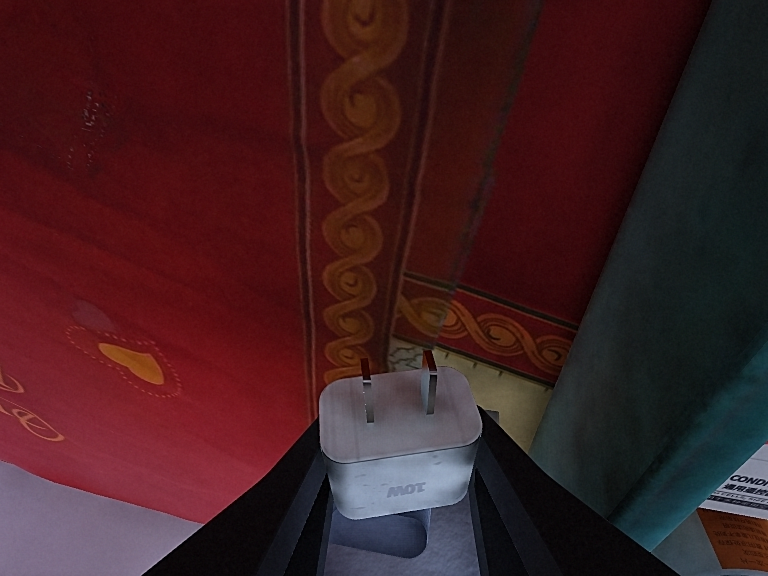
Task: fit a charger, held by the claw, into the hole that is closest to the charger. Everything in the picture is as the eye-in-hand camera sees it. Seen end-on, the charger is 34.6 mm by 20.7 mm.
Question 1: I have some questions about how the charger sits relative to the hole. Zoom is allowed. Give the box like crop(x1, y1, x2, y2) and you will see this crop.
crop(190, 206, 560, 576)
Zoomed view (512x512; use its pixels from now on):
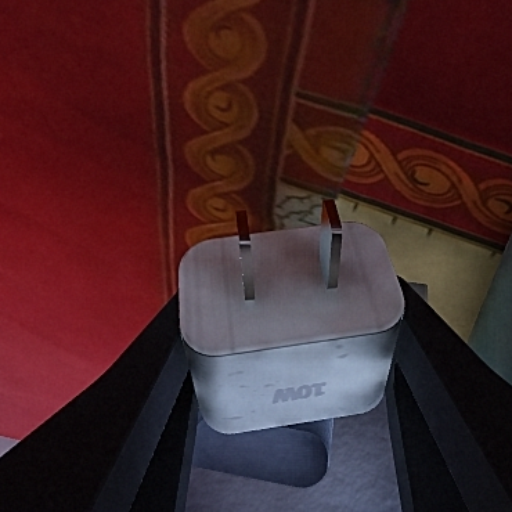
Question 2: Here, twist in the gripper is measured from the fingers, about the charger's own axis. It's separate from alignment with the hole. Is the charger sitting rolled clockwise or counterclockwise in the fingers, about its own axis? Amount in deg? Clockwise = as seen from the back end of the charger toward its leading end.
counterclockwise, 9°
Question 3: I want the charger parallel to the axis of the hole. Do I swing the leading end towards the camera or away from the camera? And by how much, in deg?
towards, 1°
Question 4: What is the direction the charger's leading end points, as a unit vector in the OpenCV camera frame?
[0.03, 0.75, 0.66]
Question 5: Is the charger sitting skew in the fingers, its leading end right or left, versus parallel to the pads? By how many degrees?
right, 1°
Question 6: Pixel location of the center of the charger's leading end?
[288, 369]
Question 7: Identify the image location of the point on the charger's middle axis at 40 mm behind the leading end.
[288, 244]
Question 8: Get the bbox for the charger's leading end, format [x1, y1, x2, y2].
[198, 312, 383, 436]
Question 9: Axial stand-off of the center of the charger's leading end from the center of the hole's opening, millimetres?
23.4 mm
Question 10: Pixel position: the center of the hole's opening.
[251, 421]
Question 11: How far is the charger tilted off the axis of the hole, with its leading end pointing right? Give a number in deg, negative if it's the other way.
1
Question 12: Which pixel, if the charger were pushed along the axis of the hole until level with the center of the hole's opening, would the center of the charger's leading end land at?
[288, 420]
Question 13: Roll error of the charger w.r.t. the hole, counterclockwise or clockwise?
counterclockwise
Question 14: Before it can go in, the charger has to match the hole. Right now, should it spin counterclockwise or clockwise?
clockwise
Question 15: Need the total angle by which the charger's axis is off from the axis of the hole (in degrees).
1°
